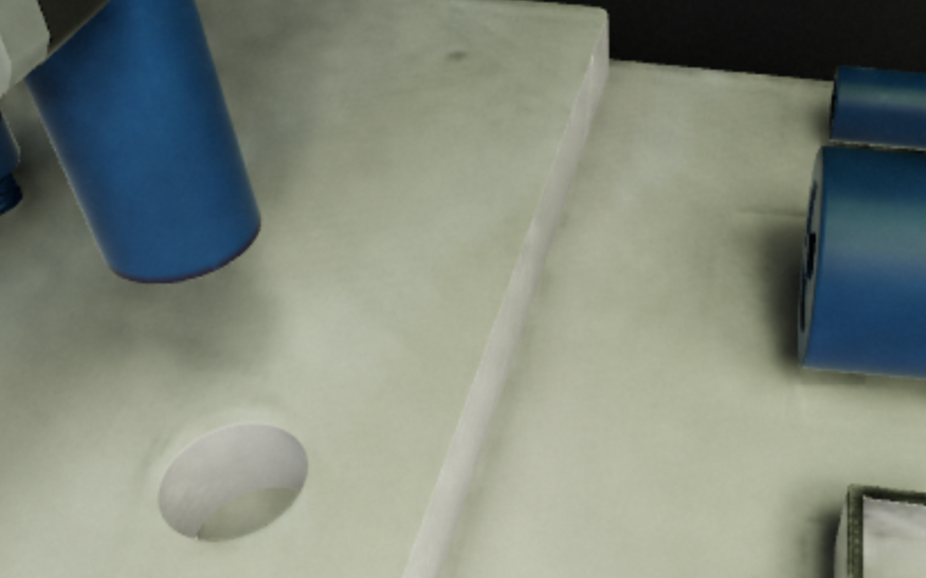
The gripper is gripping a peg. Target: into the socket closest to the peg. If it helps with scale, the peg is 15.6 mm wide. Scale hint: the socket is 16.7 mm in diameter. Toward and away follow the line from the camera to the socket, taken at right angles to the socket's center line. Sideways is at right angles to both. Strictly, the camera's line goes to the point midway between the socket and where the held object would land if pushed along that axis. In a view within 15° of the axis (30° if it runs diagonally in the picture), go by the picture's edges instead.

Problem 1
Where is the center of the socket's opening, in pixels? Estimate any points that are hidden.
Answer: [233, 478]

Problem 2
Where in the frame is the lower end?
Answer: [184, 236]

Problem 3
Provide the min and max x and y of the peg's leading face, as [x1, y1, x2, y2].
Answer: [103, 191, 262, 287]

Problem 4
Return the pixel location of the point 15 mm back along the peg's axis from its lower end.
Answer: [140, 118]

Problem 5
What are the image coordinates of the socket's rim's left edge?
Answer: [159, 508]

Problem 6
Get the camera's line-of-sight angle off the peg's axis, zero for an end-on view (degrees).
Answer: 54 degrees

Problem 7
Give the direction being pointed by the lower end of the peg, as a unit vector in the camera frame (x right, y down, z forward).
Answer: [-0.02, 0.77, 0.64]

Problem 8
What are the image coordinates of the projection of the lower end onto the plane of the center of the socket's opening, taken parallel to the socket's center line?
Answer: [255, 433]

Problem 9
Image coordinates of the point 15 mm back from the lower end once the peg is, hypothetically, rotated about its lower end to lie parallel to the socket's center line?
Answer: [142, 119]

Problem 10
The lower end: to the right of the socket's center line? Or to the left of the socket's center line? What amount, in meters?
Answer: Right, 0.0040 m

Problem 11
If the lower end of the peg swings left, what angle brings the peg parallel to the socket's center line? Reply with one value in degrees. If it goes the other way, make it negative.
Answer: 0

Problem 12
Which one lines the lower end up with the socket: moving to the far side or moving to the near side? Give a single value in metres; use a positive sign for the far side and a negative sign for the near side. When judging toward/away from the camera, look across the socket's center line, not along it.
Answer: -0.0055

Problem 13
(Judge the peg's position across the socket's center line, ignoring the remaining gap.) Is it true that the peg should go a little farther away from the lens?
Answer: No

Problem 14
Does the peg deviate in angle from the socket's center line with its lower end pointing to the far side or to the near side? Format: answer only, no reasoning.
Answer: Near side

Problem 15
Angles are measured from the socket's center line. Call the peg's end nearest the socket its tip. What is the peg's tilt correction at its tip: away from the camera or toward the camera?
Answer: The tip needs 2° away from the camera.
